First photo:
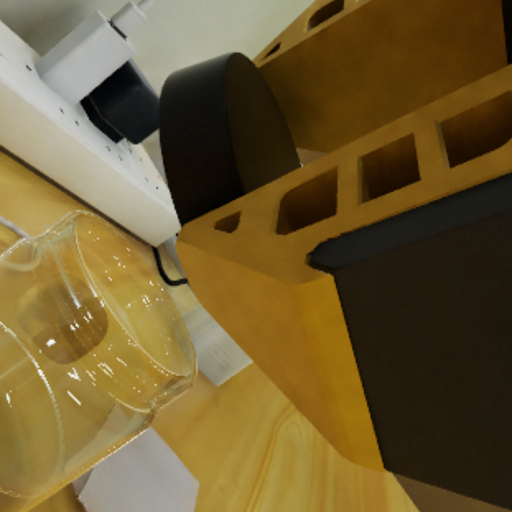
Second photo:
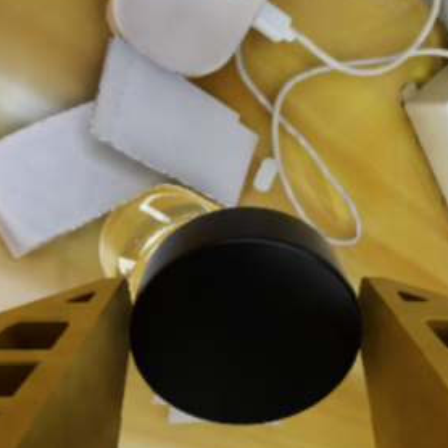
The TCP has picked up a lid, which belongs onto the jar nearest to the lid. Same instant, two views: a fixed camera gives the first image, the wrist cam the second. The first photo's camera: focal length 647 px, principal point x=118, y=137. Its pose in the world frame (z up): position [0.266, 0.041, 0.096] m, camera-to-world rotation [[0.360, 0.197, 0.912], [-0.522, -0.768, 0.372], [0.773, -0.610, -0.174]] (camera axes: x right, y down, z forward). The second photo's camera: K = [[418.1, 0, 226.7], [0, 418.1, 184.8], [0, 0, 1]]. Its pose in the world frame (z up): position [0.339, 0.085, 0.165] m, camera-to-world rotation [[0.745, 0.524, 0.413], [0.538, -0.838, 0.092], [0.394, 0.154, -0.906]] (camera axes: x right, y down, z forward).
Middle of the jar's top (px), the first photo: x=136, y=291

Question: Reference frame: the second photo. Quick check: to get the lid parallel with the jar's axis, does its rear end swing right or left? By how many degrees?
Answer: 21.2 degrees right

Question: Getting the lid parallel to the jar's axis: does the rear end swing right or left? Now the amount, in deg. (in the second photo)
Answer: 21.2 degrees right
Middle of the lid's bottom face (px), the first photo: x=211, y=185

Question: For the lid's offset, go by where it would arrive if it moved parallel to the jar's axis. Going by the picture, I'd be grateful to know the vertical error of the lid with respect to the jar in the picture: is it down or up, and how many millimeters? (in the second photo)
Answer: Up, 9.5 mm
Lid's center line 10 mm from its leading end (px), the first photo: x=257, y=174
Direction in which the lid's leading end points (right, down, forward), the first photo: [-0.85, 0.27, 0.45]
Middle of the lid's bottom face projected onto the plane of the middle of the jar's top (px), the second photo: x=202, y=262
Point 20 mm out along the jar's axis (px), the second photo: x=232, y=322
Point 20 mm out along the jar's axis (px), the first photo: x=209, y=238
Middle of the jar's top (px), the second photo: x=205, y=292
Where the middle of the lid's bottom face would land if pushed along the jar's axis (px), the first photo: x=108, y=262
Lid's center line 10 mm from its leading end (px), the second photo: x=245, y=330

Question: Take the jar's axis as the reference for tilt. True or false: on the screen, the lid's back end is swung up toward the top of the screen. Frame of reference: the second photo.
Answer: False
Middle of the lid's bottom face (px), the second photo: x=242, y=300

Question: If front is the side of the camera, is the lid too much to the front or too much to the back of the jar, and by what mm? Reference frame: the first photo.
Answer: Too much to the front, 4.4 mm.

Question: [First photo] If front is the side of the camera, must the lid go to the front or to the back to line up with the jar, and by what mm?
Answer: To the back, 4.4 mm.
